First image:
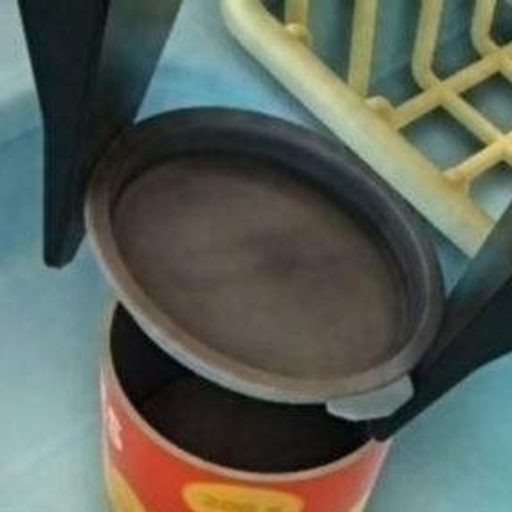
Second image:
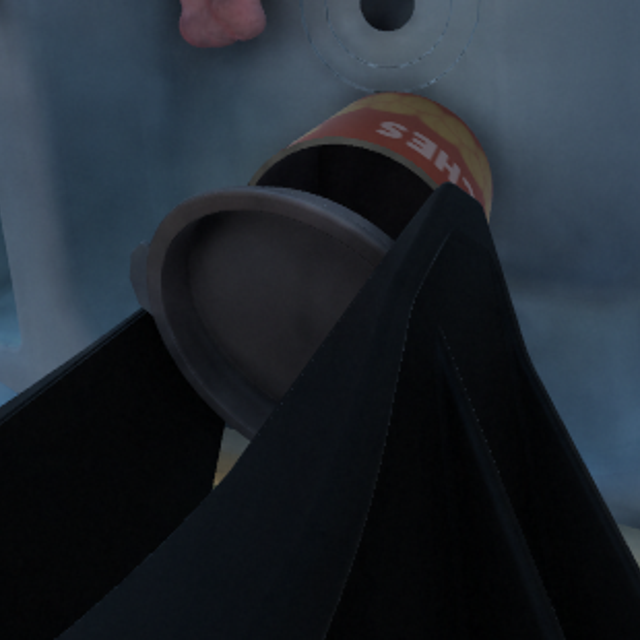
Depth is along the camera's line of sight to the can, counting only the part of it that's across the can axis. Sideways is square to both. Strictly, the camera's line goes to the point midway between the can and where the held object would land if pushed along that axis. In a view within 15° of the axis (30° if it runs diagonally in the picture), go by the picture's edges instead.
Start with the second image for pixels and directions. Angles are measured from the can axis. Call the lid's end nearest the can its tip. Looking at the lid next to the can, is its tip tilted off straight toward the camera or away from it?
Its tip is tilted off toward the camera.
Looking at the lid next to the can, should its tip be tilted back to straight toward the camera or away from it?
Its tip should be tilted back away from the camera.
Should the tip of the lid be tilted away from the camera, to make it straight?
Yes
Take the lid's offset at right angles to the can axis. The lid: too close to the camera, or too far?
Too close
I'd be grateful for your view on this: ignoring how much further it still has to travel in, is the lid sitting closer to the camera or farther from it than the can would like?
closer
